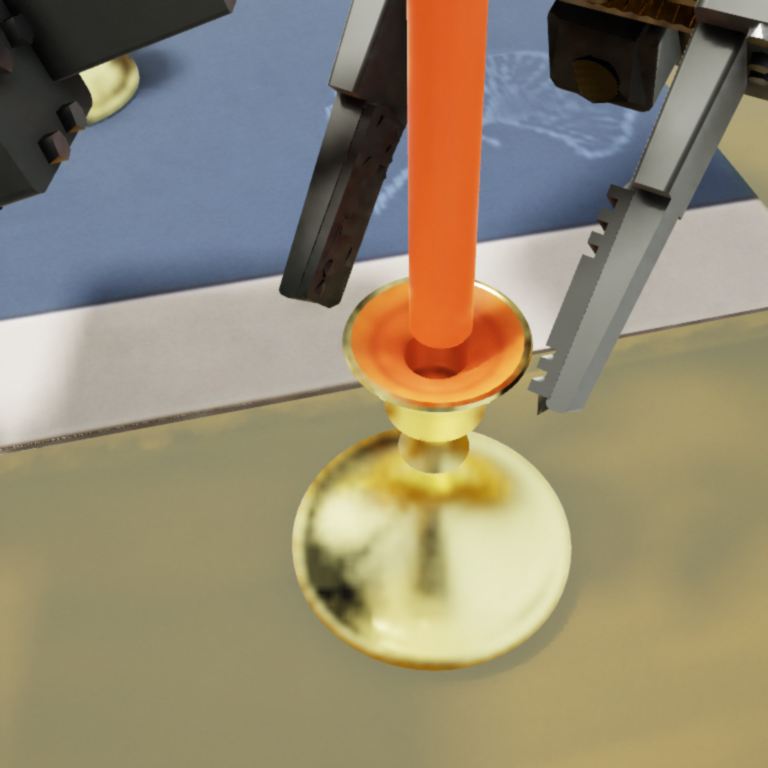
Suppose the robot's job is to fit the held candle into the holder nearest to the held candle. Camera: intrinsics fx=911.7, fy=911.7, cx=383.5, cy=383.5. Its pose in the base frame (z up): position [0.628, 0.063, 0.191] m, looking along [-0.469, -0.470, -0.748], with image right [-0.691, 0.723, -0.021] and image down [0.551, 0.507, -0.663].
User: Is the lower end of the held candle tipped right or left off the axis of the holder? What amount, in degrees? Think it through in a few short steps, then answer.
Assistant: Lower end at (440, 330)
50 mm back along its center line: (446, 65)
If it were straight, that would be at (449, 81)
The difference has a component of 3.9 px left
At about 6.95 px/mm, that's 3.9 / 6.95 = 0.6 mm
Its top leans asin(0.6 / 50) = 1° that way, so its lower end points right
Answer: Right, 1°
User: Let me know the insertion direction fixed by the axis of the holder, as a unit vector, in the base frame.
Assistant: [0.00, 0.00, -1.00]
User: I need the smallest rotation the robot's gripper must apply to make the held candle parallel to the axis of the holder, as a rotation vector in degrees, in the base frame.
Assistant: [-4, 4, 0]
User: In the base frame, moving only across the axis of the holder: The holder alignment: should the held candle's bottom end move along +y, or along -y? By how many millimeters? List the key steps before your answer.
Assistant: Move right ≈ -0.6 mm, along [-0.64, 0.77, 0.00]
Move farther from the camera ≈ -0.2 mm, along [-0.77, -0.64, 0.00]
y: -0.6 × 0.77 + -0.2 × -0.64 = -0.3 mm
Answer: -y, 0.3 mm
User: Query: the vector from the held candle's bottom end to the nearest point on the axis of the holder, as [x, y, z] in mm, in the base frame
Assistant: [0.6, -0.3, 0.0]
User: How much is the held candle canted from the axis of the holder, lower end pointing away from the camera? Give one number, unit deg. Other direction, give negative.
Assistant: -5
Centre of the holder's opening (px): (437, 336)
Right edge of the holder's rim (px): (521, 338)
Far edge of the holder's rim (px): (439, 279)
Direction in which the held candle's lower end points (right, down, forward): [0.03, 0.73, 0.68]
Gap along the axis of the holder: 1.4 mm
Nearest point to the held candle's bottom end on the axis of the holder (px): (437, 330)
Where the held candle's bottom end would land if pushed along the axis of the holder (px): (440, 335)
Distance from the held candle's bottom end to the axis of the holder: 0.6 mm
